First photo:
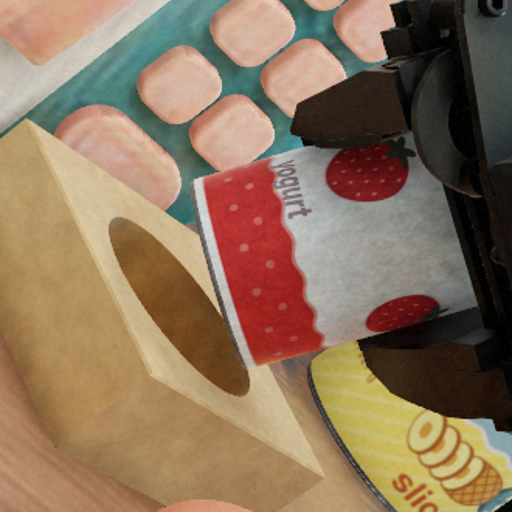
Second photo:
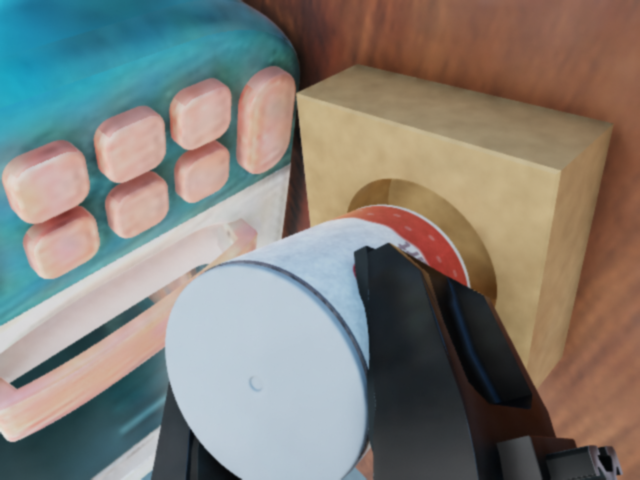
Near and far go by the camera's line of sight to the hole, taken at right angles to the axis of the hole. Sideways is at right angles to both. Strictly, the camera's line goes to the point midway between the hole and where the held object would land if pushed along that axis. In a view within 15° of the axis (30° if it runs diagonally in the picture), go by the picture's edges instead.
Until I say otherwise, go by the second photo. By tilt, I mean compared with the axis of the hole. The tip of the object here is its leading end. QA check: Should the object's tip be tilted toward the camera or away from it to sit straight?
The tip should be tilted 23° toward the camera.
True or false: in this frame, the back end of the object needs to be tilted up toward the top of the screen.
False
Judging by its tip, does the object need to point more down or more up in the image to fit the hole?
up
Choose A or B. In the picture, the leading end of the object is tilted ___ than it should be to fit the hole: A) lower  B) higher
A
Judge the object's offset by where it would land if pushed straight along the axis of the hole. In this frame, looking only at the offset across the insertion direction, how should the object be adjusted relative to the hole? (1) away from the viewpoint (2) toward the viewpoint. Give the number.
2
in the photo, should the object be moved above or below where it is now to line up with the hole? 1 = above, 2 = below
1
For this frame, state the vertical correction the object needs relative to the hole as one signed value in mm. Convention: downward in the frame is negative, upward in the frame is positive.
+1 mm
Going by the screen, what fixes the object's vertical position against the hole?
Bring it higher
